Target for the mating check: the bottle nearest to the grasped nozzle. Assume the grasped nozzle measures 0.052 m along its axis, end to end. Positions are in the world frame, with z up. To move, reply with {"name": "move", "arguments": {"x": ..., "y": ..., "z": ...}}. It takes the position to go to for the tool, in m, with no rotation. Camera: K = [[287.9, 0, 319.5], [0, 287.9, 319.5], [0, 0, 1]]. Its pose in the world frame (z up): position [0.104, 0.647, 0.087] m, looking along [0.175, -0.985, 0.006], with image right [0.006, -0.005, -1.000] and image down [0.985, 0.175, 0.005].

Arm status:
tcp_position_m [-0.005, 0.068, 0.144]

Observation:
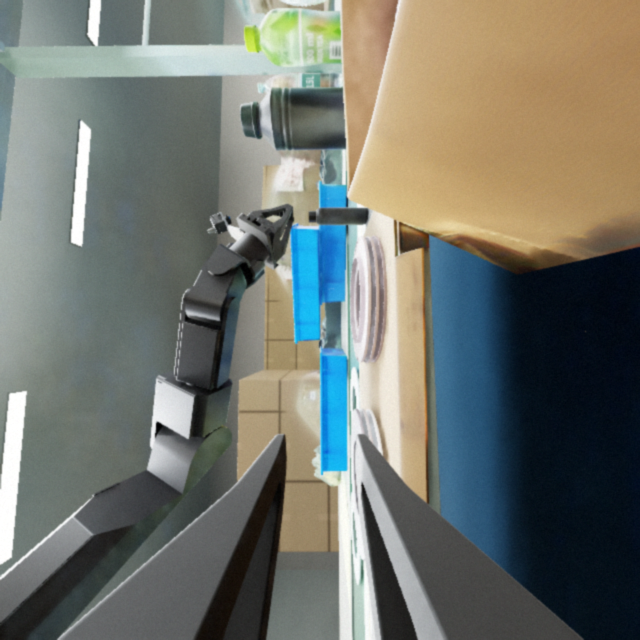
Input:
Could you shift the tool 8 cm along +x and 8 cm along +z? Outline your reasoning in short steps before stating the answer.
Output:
Now at [-0.005, 0.068, 0.144]
Move by [0.080, 0.000, 0.080]
x: -0.005 + 0.080 = 0.075
y: 0.068 + 0.000 = 0.068
z: 0.144 + 0.080 = 0.224
Final answer: {"name": "move", "arguments": {"x": 0.075, "y": 0.068, "z": 0.224}}
